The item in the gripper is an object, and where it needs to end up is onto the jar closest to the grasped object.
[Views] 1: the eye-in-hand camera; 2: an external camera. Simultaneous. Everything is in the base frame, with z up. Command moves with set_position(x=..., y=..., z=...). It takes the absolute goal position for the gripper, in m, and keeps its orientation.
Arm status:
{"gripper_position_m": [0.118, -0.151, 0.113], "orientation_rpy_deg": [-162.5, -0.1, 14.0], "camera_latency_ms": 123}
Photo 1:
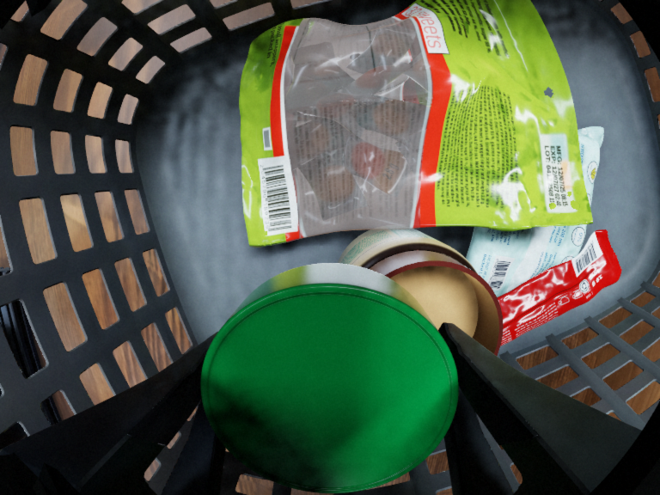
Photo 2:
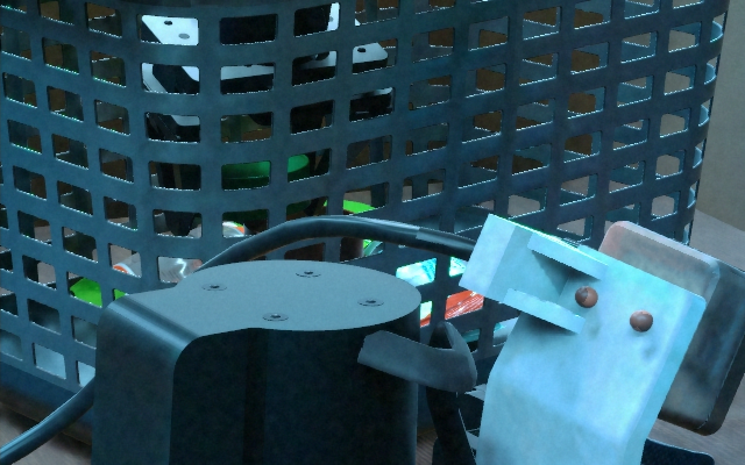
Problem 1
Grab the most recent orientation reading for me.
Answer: [-162.5, -0.1, 14.0]
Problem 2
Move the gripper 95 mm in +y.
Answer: set_position(x=0.118, y=-0.056, z=0.113)
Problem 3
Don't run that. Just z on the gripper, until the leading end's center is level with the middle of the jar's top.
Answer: set_position(x=0.118, y=-0.151, z=0.099)
